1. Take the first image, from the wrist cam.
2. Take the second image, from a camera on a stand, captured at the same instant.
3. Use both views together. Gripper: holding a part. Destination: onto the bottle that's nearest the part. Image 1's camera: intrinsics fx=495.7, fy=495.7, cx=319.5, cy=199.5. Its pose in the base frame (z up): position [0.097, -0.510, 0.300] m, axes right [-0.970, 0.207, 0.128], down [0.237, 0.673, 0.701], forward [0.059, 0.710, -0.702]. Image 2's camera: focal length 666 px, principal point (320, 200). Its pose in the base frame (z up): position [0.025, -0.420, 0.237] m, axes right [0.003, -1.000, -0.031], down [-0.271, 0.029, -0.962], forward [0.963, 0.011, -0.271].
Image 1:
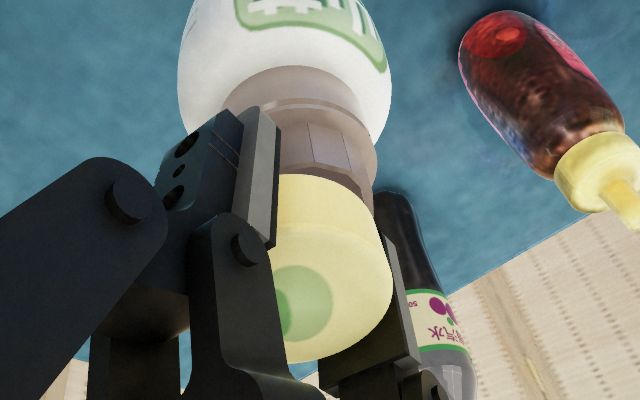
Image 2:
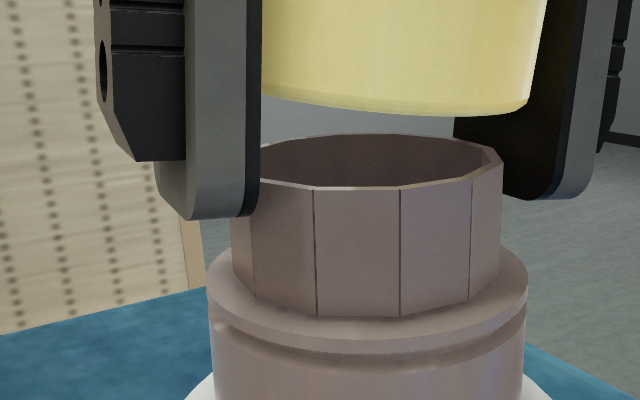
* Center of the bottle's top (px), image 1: (303, 217)
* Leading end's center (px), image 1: (287, 244)
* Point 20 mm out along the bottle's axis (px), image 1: (313, 286)
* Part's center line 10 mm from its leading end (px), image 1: (291, 276)
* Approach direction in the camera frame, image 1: [-0.13, -0.70, 0.70]
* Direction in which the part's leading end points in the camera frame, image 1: [-0.13, -0.61, 0.79]
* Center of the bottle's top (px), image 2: (363, 155)
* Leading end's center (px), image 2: (367, 88)
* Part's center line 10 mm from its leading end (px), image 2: (376, 8)
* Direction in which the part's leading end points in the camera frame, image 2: [-0.09, 0.95, 0.30]
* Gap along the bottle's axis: 8 mm
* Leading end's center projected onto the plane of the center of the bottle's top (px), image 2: (368, 148)
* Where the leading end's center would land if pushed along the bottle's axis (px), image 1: (285, 218)

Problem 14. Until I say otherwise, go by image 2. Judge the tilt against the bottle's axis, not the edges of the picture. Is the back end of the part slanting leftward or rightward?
It slants rightward.

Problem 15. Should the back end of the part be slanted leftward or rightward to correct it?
It should be slanted leftward.

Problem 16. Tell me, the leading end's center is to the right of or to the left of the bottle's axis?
Right

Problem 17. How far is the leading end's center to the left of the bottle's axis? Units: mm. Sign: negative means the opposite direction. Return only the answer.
-1

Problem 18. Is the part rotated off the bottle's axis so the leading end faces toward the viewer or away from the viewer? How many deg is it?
1 deg away

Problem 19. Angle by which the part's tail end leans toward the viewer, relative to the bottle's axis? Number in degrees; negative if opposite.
1

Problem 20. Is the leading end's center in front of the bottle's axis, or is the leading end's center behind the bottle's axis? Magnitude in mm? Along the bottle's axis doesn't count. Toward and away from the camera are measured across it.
4 mm behind

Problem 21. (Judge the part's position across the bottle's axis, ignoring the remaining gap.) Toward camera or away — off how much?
4 mm away from the camera.

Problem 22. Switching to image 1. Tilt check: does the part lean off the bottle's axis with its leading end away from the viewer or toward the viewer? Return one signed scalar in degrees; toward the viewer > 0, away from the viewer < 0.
-7

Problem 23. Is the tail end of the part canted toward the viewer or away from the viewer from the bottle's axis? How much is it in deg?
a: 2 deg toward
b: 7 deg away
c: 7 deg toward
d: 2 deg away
c
